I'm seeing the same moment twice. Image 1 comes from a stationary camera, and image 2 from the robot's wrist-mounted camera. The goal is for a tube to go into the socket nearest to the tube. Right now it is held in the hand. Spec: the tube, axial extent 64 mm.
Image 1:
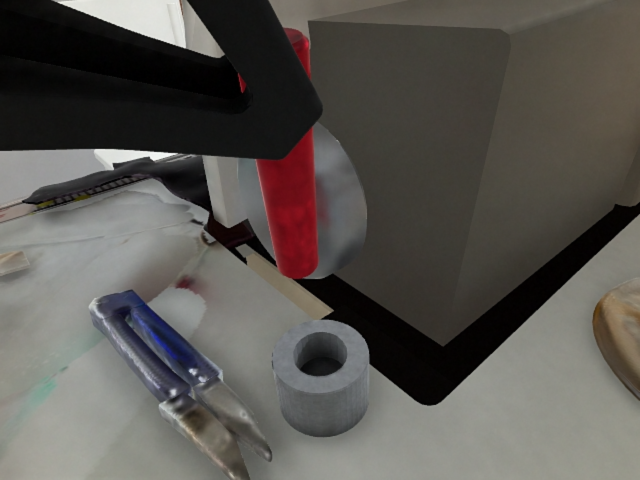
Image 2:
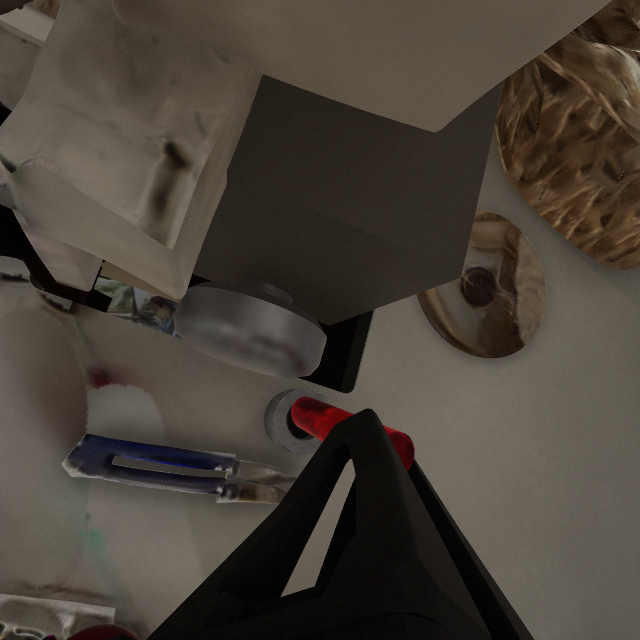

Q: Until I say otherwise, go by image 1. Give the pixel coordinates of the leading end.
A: (297, 261)

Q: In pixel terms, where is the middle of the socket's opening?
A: (320, 352)

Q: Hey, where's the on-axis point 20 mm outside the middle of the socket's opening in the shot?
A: (315, 304)

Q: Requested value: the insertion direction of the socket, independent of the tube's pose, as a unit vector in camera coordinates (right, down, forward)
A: [0.06, 0.84, 0.54]

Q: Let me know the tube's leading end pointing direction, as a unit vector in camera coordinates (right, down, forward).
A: [0.05, 0.72, 0.69]

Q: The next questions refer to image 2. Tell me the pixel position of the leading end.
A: (304, 412)

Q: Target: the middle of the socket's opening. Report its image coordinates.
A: (304, 420)

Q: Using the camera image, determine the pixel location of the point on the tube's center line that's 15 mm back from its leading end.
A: (319, 419)

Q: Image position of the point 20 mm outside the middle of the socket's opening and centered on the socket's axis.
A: (317, 421)

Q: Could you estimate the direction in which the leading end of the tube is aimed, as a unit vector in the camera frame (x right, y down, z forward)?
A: [-0.41, 0.02, 0.91]

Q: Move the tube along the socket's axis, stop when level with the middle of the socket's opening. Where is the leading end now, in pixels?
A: (287, 411)

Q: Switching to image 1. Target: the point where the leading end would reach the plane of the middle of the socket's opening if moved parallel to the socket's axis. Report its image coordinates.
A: (306, 335)

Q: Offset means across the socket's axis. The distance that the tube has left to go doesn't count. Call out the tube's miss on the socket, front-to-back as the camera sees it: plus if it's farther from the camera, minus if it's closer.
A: +8.4 mm

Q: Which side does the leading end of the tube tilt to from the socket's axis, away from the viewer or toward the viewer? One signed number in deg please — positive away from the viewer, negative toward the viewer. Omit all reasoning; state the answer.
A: 11

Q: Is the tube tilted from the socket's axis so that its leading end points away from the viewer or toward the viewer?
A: Away

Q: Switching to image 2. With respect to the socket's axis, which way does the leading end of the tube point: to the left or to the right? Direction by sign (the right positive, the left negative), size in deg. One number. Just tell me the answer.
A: -6

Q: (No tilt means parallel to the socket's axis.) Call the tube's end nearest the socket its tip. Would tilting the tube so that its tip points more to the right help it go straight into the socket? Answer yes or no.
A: yes
